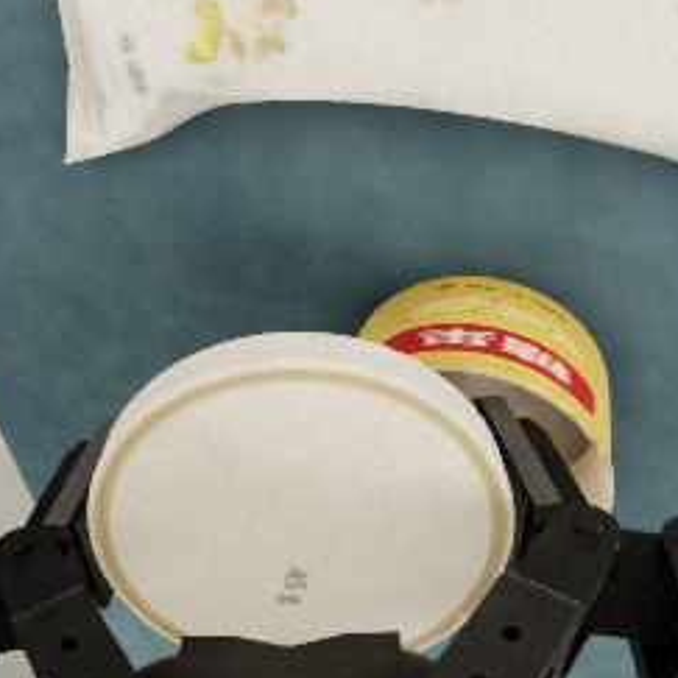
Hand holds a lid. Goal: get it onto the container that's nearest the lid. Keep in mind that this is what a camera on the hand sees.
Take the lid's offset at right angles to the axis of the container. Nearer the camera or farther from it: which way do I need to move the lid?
Farther from it.
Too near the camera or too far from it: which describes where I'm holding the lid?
Too near the camera.
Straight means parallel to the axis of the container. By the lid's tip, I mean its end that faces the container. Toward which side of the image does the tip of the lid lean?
Left
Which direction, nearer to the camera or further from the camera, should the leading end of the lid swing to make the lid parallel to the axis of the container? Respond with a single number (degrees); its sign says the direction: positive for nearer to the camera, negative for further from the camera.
11
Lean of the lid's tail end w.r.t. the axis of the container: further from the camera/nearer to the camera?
nearer
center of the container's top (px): (459, 490)
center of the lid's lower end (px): (301, 516)
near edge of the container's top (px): (503, 372)
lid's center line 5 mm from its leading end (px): (300, 535)
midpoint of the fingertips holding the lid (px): (304, 429)
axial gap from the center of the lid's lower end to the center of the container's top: 34.5 mm
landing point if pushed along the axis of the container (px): (347, 396)
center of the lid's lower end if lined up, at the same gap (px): (433, 614)
